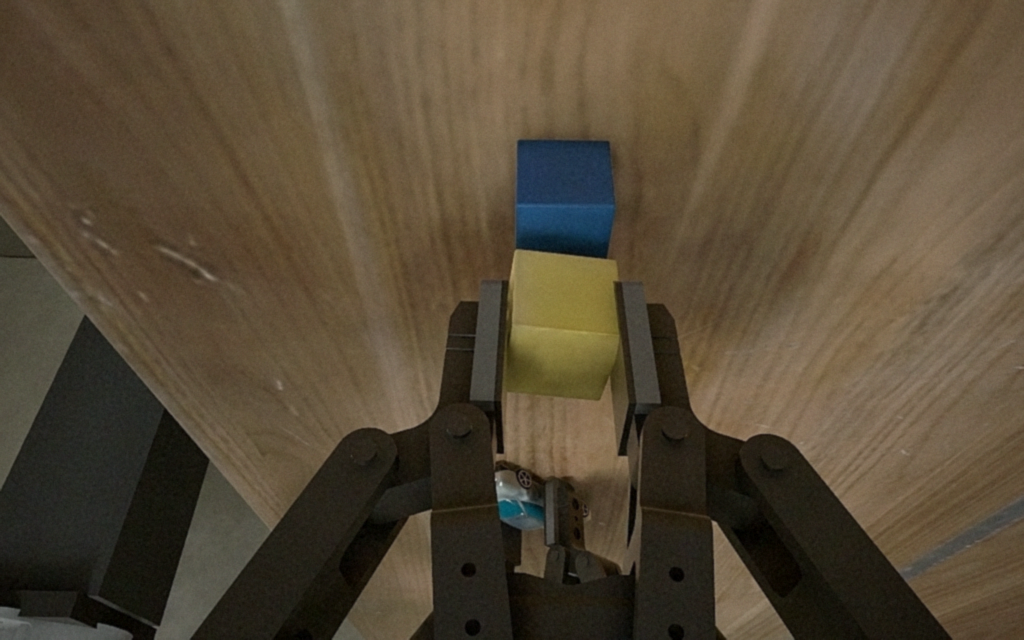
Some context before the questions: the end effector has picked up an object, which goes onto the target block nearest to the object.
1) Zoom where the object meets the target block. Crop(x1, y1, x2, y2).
crop(370, 130, 630, 390)
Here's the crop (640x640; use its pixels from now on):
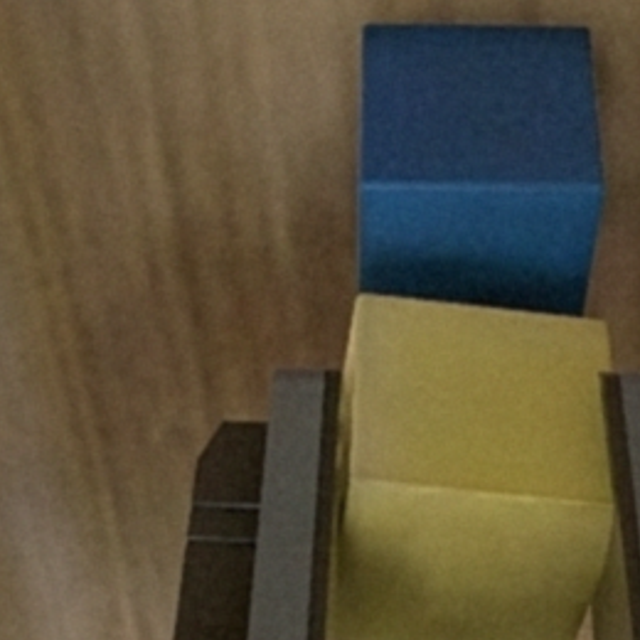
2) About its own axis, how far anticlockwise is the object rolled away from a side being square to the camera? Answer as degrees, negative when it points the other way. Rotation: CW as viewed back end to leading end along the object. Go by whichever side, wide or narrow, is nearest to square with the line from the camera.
-10.7
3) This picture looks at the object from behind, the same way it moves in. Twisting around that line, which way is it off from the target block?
Clockwise.
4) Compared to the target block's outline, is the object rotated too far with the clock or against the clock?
with
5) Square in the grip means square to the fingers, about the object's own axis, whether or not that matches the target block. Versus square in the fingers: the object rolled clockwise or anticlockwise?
Clockwise
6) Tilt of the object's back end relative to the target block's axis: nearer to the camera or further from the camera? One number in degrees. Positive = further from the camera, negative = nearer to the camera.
-5.9
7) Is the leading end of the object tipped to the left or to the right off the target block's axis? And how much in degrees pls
0.1° right
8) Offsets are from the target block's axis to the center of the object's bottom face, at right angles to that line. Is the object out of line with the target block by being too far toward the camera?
No
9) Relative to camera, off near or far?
Far
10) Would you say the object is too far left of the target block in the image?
Yes
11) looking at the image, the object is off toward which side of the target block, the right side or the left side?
the left side
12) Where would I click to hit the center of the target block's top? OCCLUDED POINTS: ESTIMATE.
[474, 269]
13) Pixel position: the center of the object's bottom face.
[461, 391]
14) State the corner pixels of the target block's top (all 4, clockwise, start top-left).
[356, 183], [608, 187], [579, 347], [355, 343]
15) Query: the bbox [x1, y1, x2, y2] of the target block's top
[355, 183, 608, 347]
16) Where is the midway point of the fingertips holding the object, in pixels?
[468, 477]
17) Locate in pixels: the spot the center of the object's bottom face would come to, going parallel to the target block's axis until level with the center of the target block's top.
[459, 311]
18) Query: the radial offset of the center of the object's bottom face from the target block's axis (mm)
7.1
